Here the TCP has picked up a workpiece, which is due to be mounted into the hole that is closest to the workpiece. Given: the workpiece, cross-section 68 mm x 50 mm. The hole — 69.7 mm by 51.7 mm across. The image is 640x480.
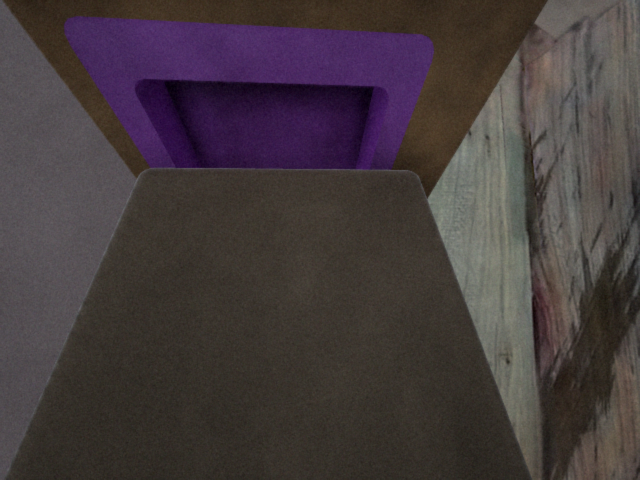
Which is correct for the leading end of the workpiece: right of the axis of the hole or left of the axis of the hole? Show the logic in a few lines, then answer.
Leading end at x=292, y=250, hole at x=280, y=205
Gap along the axis ≈ 14.5 mm
Pushed straight in, it lands at x=292, y=214
Its miss has a component of 11.6 px right
Scale that way ≈ 3.06 px/mm
Offset = 11.6 / 3.06 = 3.8 mm
=> right
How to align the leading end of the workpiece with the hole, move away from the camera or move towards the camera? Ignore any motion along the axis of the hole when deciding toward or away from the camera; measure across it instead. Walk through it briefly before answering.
Leading end at x=292, y=250, hole at x=280, y=205
Gap along the axis ≈ 14.5 mm
Pushed straight in, it lands at x=292, y=214
Its miss has a component of 8.7 px away from the camera
Scale that way ≈ 2.06 px/mm
Offset = 8.7 / 2.06 = 4.2 mm
=> towards
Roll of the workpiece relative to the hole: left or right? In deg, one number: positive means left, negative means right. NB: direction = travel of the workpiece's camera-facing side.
-1
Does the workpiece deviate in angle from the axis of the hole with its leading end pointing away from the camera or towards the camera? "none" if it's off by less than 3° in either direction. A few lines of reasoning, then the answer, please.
If it were straight, the workpiece would be seen about 58° from end-on
It's seen about 63° from end-on
Its back end leans 63 - 58 = 5° away from the camera, so its leading end points towards the camera
=> towards
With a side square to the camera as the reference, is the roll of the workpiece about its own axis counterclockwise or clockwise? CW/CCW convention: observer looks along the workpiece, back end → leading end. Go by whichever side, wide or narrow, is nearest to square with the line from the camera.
counterclockwise
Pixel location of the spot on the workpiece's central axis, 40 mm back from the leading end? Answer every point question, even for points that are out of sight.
x=293, y=413
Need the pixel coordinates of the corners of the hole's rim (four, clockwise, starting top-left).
x=127, y=78, x=392, y=86, x=344, y=257, x=227, y=261
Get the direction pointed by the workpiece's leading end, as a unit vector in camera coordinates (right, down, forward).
[-0.06, -0.87, 0.49]
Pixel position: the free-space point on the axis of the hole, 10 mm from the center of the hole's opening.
x=280, y=229
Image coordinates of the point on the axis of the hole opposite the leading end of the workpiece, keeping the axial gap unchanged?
x=279, y=242
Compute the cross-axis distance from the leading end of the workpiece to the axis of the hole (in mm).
5.7 mm
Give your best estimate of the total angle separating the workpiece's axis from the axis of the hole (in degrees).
5°
